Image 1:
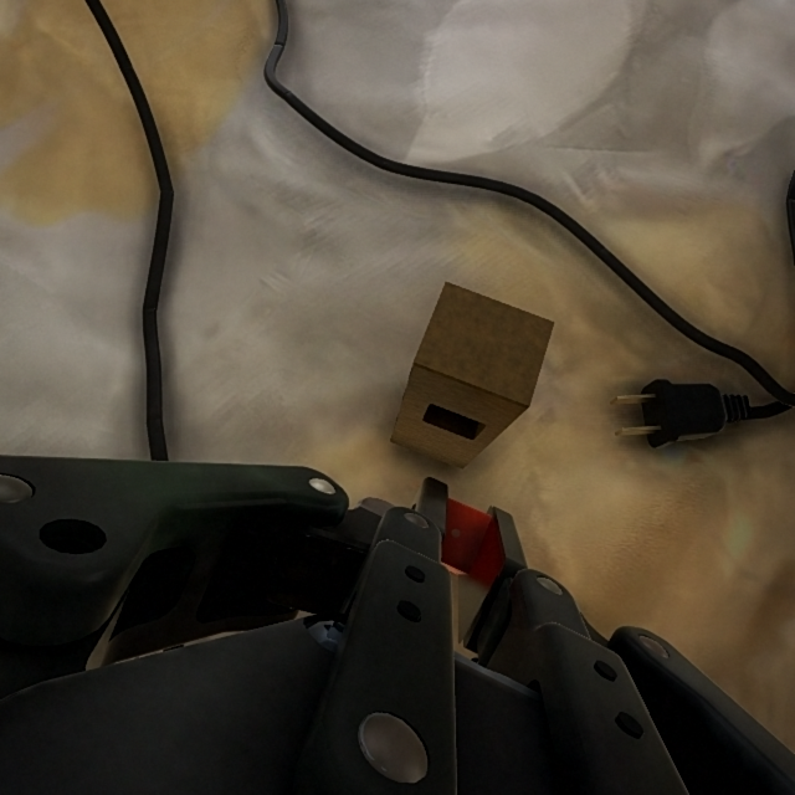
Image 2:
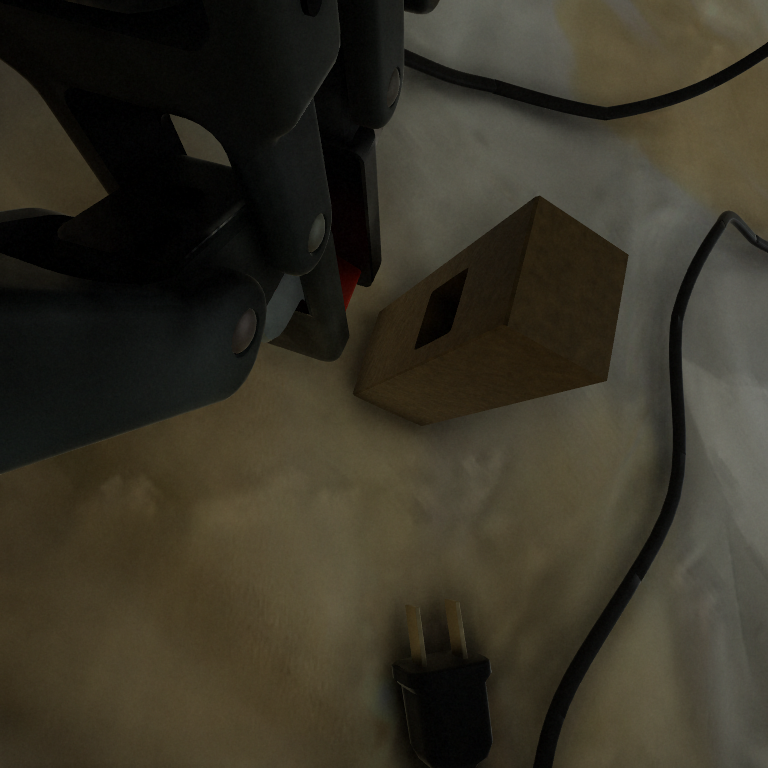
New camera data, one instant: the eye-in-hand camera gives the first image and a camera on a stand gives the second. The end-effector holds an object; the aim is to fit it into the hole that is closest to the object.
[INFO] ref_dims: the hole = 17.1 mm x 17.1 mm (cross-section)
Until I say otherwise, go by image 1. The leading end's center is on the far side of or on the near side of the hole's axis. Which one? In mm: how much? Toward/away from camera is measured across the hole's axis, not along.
Far side, 2 mm

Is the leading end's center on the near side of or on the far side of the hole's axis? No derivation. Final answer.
Far side

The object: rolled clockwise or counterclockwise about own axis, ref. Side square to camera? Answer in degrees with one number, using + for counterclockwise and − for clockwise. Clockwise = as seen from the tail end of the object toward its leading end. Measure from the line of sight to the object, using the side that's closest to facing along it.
2

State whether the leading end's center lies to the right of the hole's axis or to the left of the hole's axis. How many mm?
Right, 12 mm

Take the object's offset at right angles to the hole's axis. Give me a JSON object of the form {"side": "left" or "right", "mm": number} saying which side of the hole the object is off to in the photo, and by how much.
{"side": "right", "mm": 12}

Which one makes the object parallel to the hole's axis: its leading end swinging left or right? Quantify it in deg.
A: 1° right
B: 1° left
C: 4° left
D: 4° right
C

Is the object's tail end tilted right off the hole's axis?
No

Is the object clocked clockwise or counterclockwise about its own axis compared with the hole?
Counterclockwise
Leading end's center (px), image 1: (466, 510)
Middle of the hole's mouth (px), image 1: (452, 422)
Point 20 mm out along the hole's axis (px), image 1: (430, 486)
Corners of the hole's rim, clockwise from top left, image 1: (429, 402), (487, 425), (473, 440), (421, 420)
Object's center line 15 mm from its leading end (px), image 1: (445, 561)
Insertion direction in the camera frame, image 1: [0.35, -0.87, 0.34]
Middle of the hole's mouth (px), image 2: (440, 310)
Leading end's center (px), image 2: (338, 311)
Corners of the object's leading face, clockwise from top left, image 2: (365, 265), (342, 322), (312, 355), (334, 301)
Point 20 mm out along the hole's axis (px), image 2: (366, 270)
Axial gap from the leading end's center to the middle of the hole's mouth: 23 mm
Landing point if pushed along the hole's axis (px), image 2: (426, 354)
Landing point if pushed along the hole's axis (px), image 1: (489, 437)

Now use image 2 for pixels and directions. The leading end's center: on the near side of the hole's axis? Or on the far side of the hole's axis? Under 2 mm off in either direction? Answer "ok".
Near side

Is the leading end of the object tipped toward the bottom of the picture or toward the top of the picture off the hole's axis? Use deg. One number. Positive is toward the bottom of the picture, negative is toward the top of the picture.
3

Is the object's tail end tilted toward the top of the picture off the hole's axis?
Yes
